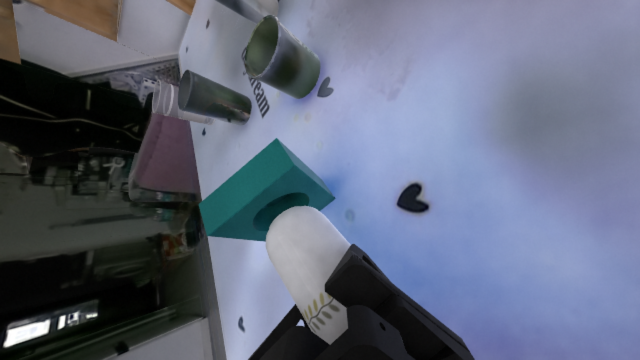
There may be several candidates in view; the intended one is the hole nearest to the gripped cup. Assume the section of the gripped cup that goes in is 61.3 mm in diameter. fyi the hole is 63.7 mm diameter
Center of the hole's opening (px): (282, 212)
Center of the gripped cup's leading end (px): (286, 220)
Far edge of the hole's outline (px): (288, 223)
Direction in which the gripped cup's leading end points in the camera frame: [-0.61, -0.64, 0.47]
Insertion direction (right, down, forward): [-0.51, -0.71, 0.49]
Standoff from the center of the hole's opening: 15 mm
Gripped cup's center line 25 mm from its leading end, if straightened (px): (298, 243)
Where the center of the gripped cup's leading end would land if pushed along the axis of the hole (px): (280, 208)
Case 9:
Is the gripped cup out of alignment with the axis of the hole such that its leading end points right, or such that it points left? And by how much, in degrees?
7° left
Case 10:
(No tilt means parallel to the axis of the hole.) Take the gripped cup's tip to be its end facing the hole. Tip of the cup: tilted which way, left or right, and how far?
7° to the left
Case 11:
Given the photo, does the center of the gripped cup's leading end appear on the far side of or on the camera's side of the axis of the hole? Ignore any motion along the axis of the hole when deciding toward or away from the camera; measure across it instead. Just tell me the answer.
Camera's side
